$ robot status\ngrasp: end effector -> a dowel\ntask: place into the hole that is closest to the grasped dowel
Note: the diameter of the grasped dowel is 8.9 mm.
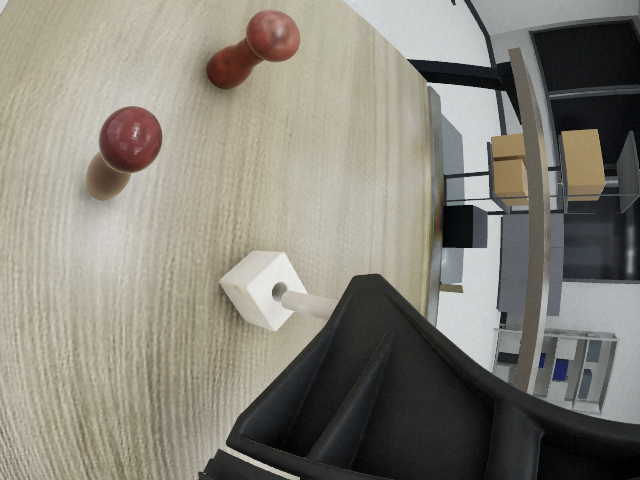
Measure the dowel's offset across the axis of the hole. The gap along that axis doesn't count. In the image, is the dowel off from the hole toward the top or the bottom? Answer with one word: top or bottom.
bottom

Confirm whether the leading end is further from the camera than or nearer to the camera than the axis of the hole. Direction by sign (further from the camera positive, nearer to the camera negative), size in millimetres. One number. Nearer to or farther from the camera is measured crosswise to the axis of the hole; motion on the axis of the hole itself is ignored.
-3.6

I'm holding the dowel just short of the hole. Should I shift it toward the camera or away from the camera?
I should shift it away from the camera.

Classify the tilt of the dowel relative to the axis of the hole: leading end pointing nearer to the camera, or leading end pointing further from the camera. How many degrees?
0 degrees
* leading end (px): [287, 299]
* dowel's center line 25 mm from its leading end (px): [327, 309]
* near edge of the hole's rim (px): [272, 290]
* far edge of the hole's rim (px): [288, 294]
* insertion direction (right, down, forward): [-0.72, -0.01, 0.69]
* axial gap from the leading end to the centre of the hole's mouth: 10.6 mm
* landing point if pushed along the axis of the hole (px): [274, 296]
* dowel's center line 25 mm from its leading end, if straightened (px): [327, 308]
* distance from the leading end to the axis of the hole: 4.5 mm
